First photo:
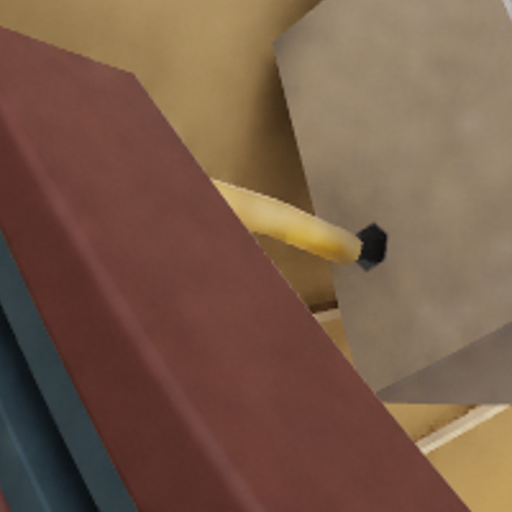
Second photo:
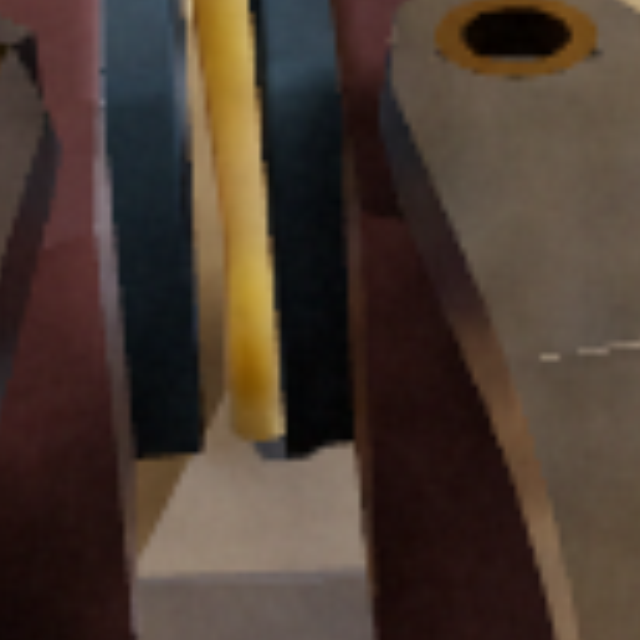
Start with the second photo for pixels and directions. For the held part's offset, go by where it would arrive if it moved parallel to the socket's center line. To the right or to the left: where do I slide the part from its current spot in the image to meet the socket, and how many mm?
To the right, 2.3 mm
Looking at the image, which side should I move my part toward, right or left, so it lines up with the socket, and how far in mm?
Right, 2.3 mm
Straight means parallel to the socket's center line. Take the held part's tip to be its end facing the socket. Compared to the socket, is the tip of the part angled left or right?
Left.
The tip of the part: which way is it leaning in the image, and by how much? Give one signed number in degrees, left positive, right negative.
8°
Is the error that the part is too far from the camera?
Yes
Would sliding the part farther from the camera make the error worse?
Yes
